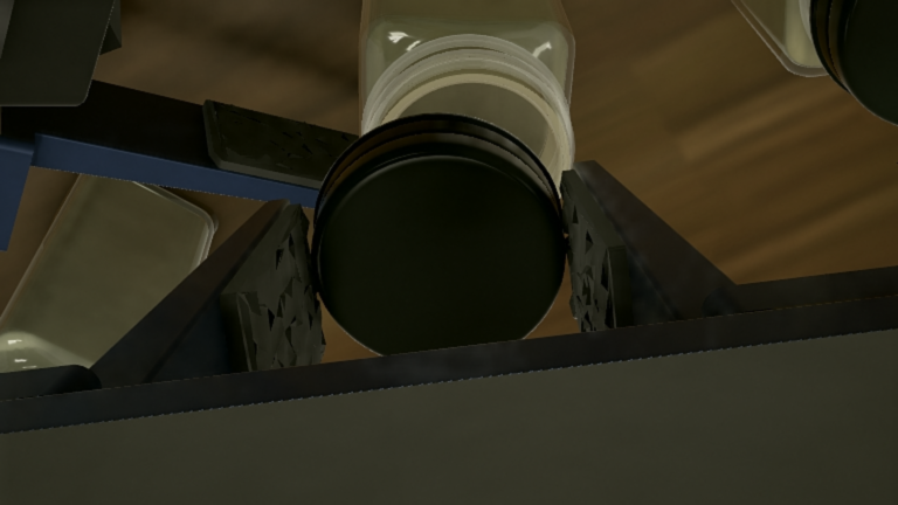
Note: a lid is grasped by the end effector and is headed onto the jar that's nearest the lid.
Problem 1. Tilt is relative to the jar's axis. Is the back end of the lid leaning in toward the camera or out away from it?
toward

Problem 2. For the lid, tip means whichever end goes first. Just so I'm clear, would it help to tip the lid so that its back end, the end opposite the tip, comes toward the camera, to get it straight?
No

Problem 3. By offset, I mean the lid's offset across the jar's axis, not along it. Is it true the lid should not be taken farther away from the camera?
Yes

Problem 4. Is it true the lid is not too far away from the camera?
No

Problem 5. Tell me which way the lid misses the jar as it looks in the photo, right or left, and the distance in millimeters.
Left, 6 millimeters
